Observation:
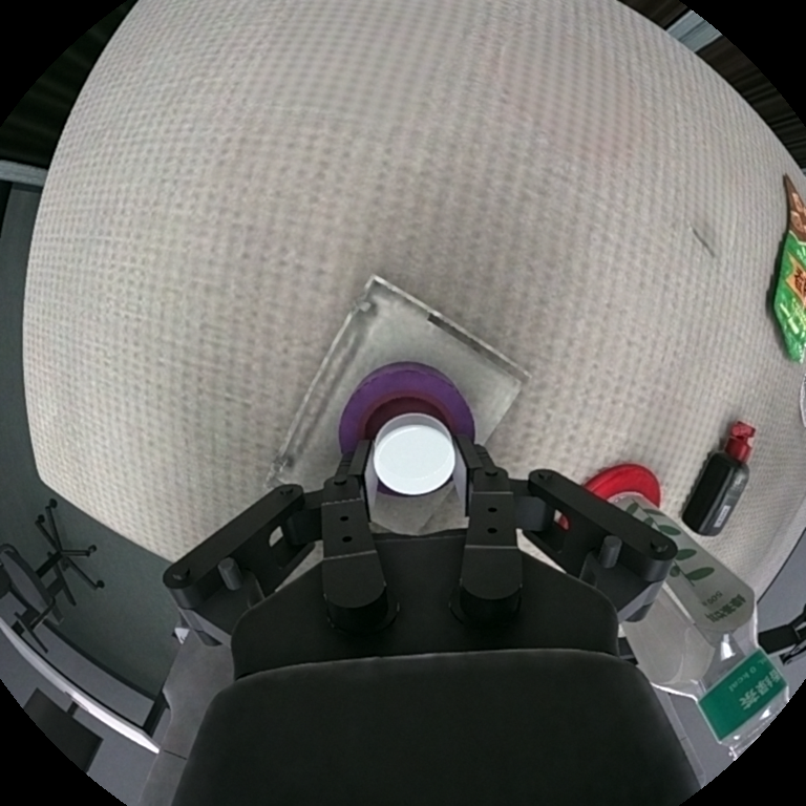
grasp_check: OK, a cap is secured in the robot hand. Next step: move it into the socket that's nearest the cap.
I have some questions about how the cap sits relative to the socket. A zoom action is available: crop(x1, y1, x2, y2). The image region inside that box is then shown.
crop(340, 360, 510, 530)
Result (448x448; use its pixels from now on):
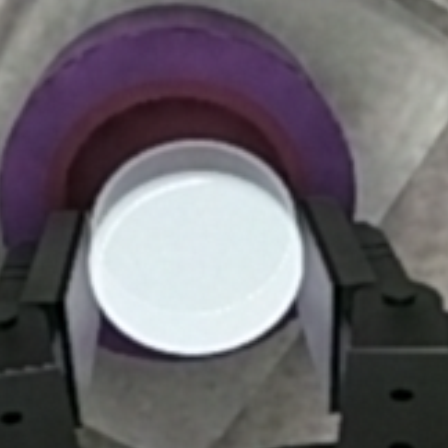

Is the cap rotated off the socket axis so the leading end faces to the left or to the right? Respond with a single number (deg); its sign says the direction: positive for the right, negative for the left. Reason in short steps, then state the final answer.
Leading end at (193, 233)
10 mm back along its center line: (196, 262)
If it were straight, that would be at (195, 257)
The difference has a component of 0.0 px to the right
At about 5.79 px/mm, that's 0.0 / 5.79 = 0.0 mm
Its rear end leans asin(0.0 / 10) = 0° that way
=> 0

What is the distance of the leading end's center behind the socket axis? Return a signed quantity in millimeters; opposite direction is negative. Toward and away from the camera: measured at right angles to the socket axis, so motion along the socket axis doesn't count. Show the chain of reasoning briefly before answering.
Leading end at (193, 233), socket at (176, 208)
Gap along the axis ≈ 4.2 mm
Pushed straight in, it lands at (193, 224)
Its miss has a component of 16.9 px away from the viewer
Scale that way ≈ 4.93 px/mm
Offset = 16.9 / 4.93 = 3.4 mm
=> 3.4

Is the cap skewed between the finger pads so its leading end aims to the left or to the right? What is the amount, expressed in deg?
0 degrees

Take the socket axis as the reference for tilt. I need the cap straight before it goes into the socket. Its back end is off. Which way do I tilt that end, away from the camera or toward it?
Toward the camera.

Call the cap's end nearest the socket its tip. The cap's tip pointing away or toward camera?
toward

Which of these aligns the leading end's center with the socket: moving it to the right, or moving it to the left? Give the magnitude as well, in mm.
2.8 mm left

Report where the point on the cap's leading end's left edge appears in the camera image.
(92, 239)

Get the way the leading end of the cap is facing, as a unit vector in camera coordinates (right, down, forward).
[-0.01, -0.38, 0.92]

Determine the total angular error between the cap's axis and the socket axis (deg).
6
